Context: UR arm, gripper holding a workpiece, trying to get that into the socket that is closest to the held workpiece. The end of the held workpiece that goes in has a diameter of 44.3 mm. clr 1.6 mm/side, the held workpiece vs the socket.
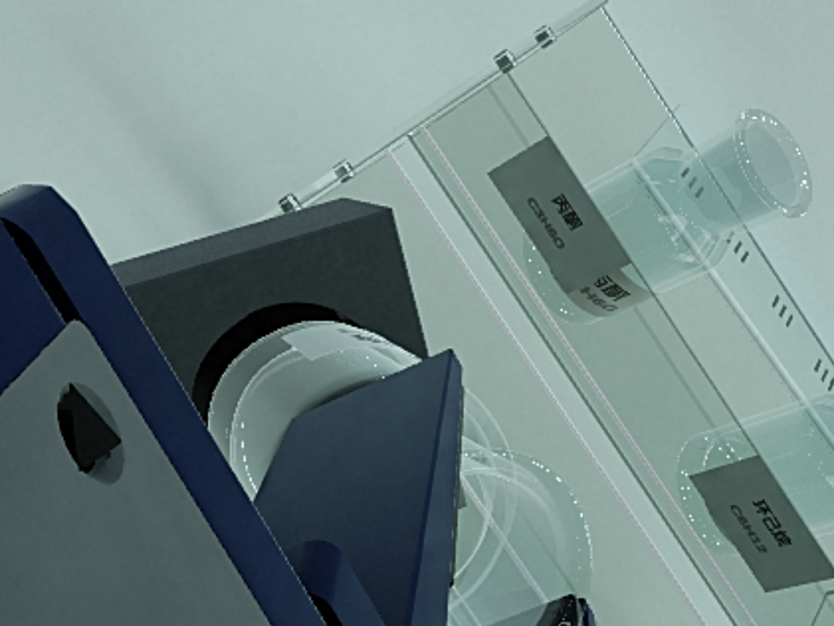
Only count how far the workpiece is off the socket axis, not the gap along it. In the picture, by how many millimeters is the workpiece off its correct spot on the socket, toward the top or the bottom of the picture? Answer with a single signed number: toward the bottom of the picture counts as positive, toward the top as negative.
-3.7 mm

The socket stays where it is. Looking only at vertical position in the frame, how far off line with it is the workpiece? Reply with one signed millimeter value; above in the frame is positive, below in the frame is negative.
+3.7 mm

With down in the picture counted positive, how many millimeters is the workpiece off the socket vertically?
-3.7 mm

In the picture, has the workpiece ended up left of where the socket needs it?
Yes

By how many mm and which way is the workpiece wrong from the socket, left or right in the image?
3.5 mm left
